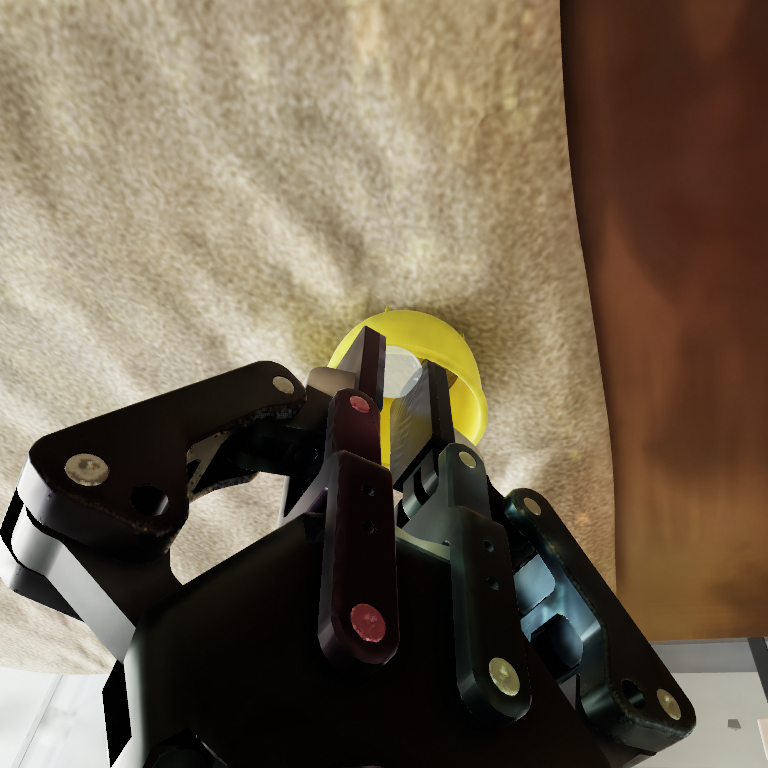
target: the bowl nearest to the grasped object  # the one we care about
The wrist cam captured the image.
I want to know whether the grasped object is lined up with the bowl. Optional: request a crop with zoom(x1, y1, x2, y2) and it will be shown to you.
zoom(130, 130, 600, 600)
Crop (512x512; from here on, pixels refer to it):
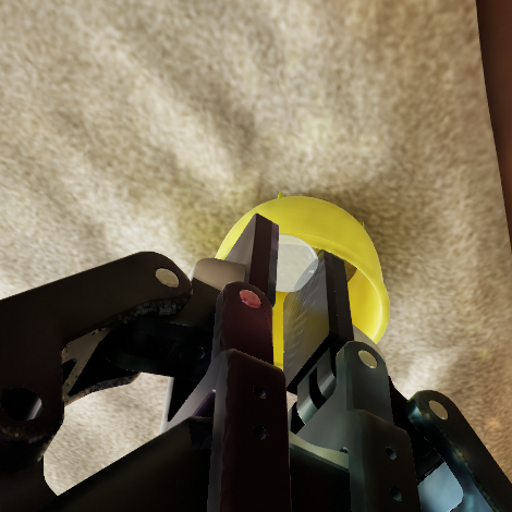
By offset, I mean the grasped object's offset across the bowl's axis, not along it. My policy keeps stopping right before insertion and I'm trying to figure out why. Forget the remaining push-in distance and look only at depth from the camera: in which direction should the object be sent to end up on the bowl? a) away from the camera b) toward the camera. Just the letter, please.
a
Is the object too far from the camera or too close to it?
Too close to the camera, by 27 mm.
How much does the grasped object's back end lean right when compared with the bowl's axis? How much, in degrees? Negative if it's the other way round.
0
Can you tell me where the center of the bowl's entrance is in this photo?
(292, 311)
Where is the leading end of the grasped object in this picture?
(285, 256)
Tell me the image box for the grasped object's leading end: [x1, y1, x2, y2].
[253, 231, 318, 280]
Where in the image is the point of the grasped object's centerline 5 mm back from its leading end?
(283, 268)
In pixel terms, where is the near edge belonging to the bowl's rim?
(303, 246)
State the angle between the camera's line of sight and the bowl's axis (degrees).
47
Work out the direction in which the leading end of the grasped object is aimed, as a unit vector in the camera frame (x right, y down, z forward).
[0.12, -0.67, 0.73]
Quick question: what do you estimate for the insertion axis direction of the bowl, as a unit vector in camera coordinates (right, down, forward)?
[0.12, -0.68, 0.72]
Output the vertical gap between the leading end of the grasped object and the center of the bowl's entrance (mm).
5
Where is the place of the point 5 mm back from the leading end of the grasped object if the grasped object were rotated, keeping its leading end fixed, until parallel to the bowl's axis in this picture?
(283, 268)
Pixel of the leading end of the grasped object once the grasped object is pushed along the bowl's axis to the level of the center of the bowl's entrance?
(287, 244)
